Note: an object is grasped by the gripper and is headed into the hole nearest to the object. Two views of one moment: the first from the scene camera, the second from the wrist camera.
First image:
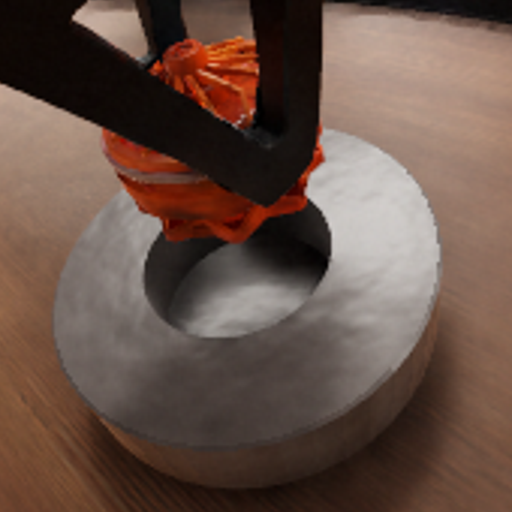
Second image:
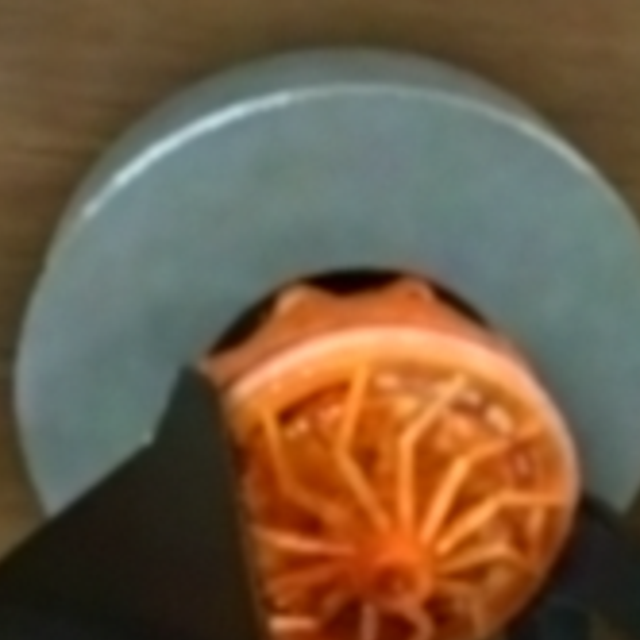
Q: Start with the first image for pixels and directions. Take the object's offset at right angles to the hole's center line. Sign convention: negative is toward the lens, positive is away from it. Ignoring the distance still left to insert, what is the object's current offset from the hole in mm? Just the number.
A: 7
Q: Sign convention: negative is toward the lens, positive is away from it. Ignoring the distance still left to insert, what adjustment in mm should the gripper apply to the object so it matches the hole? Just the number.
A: -7
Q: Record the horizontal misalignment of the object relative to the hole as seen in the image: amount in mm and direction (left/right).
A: 6 mm right
